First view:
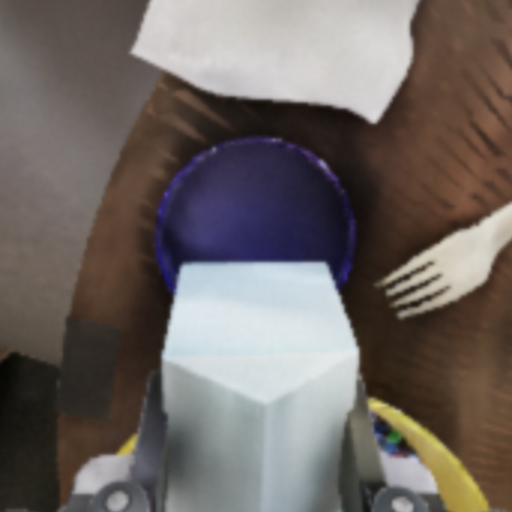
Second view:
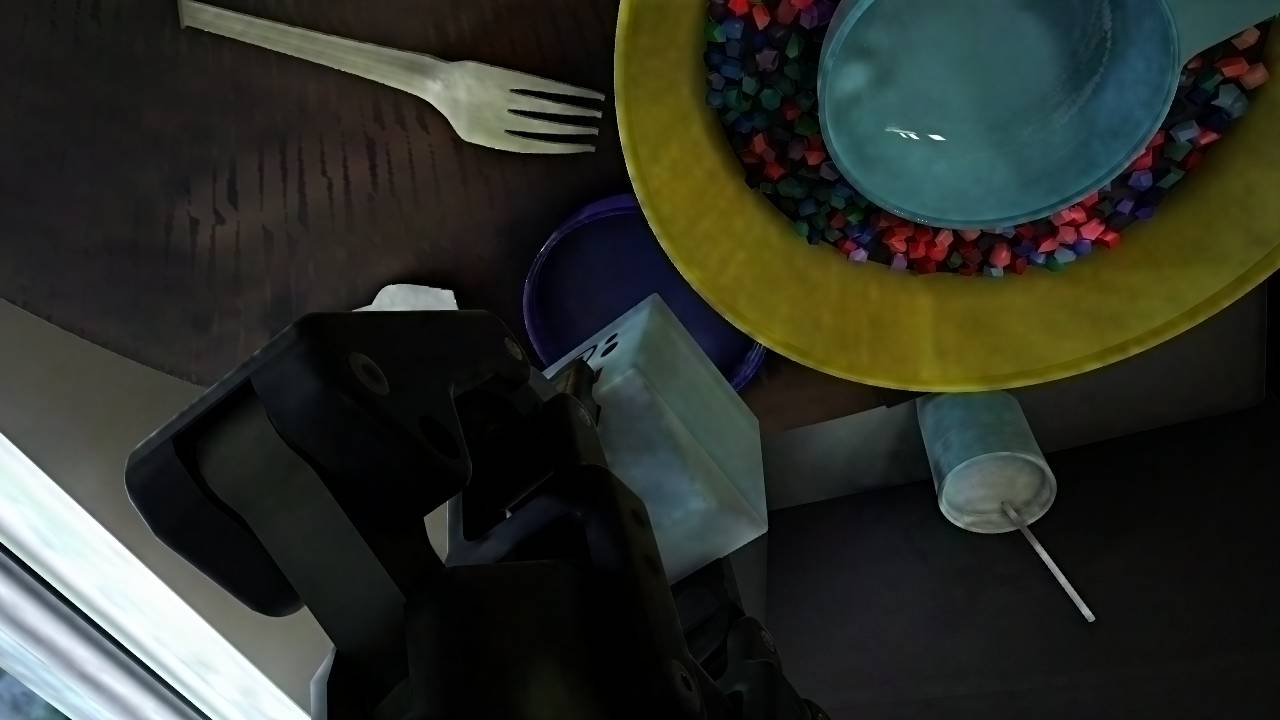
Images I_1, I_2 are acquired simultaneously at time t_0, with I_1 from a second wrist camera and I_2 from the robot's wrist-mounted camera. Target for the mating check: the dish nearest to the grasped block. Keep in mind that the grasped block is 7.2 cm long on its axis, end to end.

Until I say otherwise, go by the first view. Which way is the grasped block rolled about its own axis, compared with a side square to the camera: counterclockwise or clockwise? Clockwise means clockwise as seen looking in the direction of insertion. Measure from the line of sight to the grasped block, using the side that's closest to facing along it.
clockwise
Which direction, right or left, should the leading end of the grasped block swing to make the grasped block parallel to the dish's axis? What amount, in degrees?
right, 9°
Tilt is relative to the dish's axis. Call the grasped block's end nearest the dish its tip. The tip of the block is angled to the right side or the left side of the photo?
It is angled to the left side.
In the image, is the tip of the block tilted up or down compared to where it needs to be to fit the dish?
up
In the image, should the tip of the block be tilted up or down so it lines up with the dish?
down
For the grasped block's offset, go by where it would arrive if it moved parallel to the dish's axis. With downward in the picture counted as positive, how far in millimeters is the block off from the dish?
+16.8 mm
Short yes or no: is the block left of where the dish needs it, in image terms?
No
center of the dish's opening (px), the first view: (253, 239)
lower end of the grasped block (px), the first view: (252, 329)
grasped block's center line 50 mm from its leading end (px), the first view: (262, 430)
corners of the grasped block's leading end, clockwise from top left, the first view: (180, 261), (326, 261), (316, 390), (182, 393)
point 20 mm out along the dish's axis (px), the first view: (248, 249)
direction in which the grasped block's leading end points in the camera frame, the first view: [-0.10, -0.33, 0.94]
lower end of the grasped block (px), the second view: (637, 404)
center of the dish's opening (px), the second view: (644, 322)
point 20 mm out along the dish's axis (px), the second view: (636, 352)
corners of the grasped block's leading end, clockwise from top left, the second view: (517, 388), (656, 288), (759, 420), (620, 508)
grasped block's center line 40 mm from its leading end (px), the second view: (619, 472)
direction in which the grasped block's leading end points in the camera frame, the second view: [0.10, -0.35, 0.93]
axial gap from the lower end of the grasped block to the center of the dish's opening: 68.7 mm
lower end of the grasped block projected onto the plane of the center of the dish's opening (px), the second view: (666, 285)
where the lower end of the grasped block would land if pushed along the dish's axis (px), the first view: (268, 276)
